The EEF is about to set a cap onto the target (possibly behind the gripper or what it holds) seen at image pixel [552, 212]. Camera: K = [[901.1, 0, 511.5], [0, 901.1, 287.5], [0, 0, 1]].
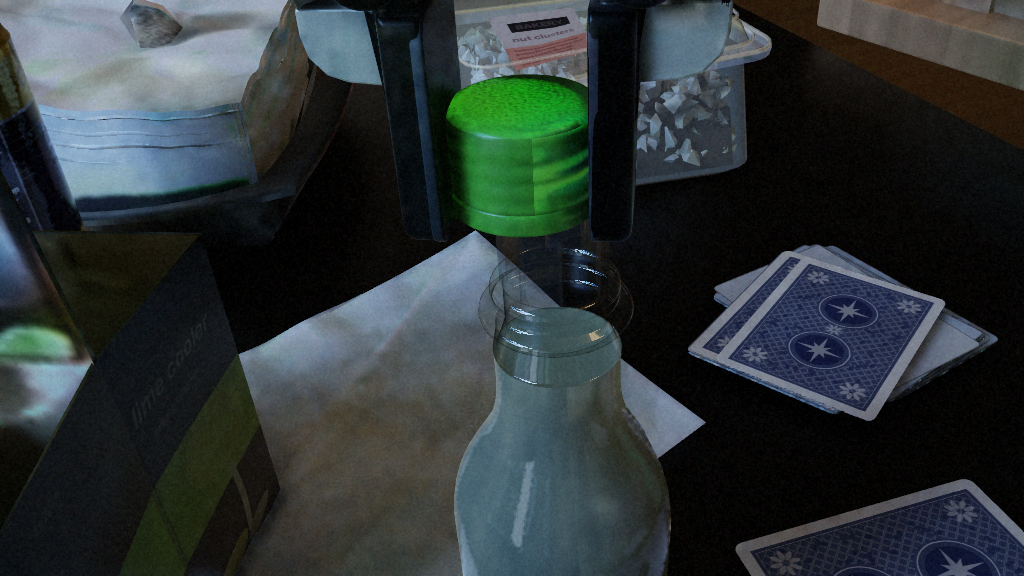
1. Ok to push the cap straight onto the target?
Not yet. Shift the cap 4 mm to the right and 5 mm further from the camera. Then guide it straight on.
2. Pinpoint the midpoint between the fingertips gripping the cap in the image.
(525, 211)
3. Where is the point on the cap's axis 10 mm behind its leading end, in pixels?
(523, 145)
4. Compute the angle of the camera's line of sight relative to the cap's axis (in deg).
61°
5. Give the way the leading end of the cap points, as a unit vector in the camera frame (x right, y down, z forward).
[0.05, 0.82, 0.57]
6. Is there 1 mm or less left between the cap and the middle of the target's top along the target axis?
no
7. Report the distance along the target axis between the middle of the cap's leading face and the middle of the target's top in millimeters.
6 mm
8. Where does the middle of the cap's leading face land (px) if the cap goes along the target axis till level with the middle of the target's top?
(527, 227)
